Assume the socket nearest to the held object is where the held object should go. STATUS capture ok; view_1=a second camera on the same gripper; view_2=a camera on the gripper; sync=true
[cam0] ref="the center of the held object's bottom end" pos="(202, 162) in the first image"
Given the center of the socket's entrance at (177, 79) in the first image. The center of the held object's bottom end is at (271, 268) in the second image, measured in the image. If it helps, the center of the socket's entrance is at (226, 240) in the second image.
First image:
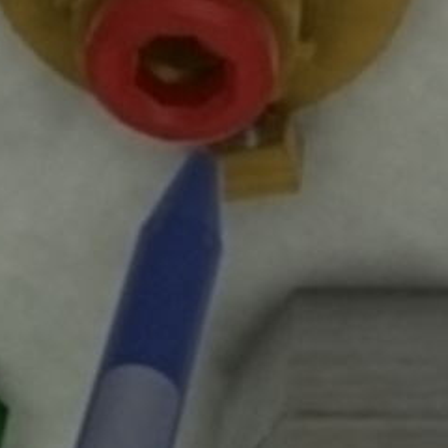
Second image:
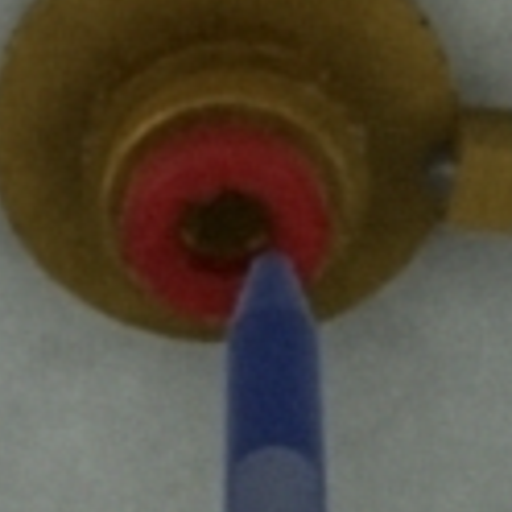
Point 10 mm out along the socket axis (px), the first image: (166, 150)
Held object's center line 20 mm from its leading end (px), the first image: (159, 321)
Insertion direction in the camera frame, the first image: [0.14, -0.60, 0.79]
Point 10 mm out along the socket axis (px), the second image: (228, 299)
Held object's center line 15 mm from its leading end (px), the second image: (273, 376)
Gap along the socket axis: 8 mm
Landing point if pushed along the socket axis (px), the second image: (268, 220)
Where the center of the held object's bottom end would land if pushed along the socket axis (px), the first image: (211, 103)
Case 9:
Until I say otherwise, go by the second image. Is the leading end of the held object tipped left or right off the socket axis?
Right
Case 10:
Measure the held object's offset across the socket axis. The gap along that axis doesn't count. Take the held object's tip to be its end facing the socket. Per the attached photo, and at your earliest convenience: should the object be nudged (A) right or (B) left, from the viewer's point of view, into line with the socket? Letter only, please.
B
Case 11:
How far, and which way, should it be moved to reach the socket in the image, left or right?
4 mm left
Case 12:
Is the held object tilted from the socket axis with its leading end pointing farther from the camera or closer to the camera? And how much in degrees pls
4.9 degrees closer
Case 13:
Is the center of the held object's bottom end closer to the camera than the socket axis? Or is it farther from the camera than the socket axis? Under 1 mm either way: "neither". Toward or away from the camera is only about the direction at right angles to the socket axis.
Closer
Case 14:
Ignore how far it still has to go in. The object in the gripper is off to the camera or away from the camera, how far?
To the camera, 2 mm.
